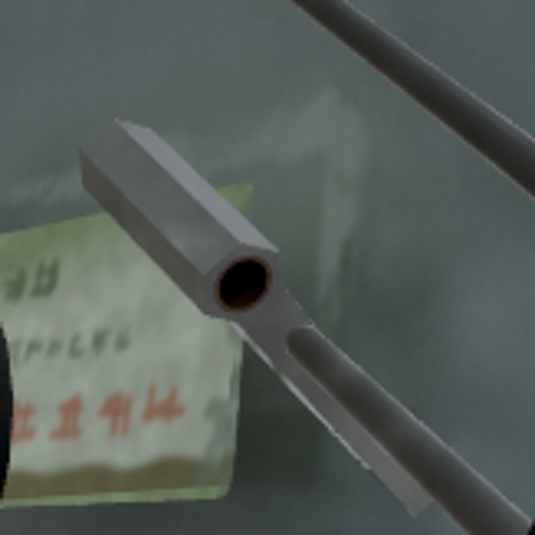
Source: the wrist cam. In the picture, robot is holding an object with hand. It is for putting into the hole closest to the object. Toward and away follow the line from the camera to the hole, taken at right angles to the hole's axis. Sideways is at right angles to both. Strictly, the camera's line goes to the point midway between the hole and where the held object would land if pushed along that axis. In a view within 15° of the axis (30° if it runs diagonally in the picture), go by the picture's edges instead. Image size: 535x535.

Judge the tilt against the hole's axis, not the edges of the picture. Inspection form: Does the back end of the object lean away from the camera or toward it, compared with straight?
The back end leans 13° toward the camera.
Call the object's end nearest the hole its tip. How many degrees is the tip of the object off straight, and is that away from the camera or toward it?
13°, away from the camera
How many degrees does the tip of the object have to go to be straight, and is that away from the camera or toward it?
13°, toward the camera
